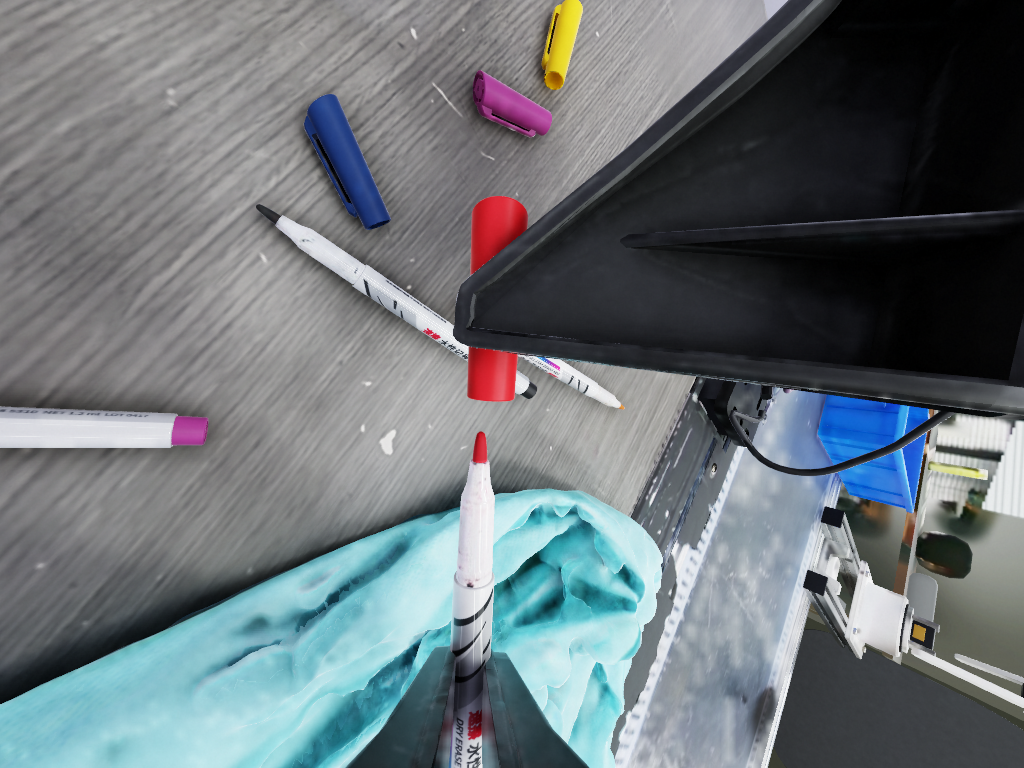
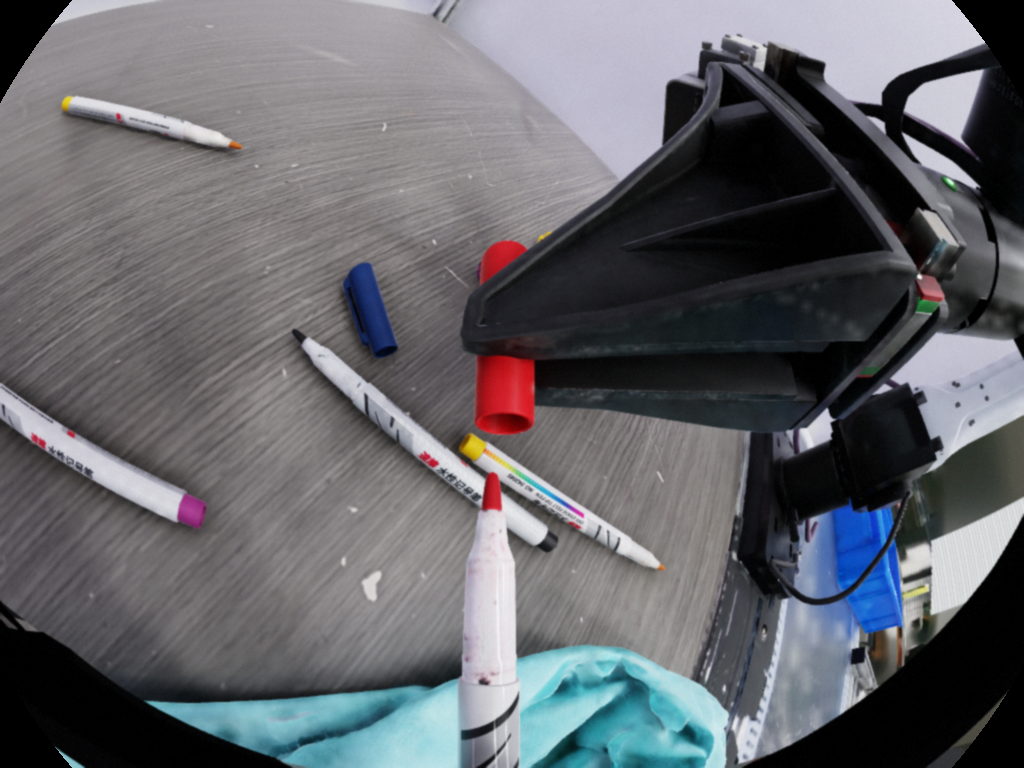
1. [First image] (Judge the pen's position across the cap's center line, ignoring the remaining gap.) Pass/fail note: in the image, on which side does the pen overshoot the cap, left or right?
Left
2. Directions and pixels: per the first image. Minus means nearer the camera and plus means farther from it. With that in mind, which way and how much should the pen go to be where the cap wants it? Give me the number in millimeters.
-2.2 mm
